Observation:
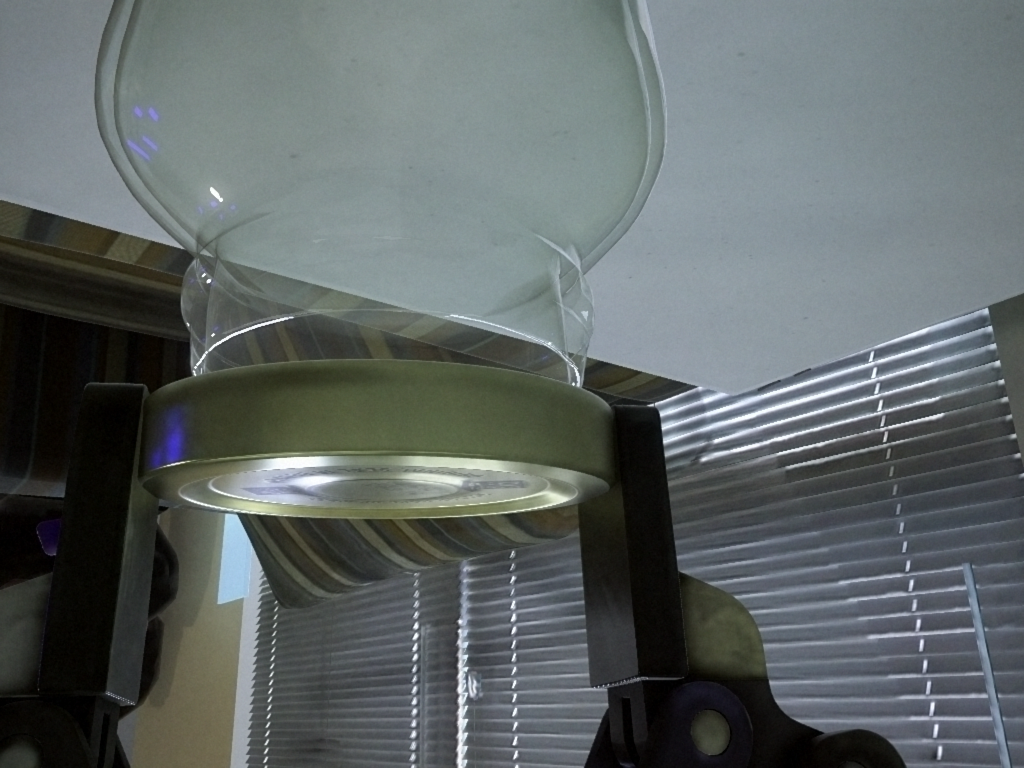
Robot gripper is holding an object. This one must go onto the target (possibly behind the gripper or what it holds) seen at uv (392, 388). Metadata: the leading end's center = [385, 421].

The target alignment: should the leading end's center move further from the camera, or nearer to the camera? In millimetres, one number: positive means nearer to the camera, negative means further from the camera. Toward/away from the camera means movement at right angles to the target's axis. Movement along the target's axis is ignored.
-0.1
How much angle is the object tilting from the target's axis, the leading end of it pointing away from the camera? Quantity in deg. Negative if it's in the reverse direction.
-5
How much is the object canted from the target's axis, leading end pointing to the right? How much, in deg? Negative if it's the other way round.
-1
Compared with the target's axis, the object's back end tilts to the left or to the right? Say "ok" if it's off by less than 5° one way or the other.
ok
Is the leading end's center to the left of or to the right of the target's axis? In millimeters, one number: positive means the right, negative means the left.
-0.9
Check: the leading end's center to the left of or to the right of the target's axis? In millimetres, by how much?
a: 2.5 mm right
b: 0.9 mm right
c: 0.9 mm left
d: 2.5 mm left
c
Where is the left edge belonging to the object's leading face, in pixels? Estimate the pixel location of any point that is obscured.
[148, 418]
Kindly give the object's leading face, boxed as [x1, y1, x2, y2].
[141, 357, 613, 459]
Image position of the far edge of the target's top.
[390, 443]
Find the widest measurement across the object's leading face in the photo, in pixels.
472 px
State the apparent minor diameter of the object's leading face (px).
102 px
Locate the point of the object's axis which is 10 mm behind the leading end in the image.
[384, 489]
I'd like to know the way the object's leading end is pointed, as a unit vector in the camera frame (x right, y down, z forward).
[-0.02, -0.97, 0.25]
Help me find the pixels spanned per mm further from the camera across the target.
2.3
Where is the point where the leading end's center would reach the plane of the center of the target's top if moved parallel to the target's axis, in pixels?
[386, 388]
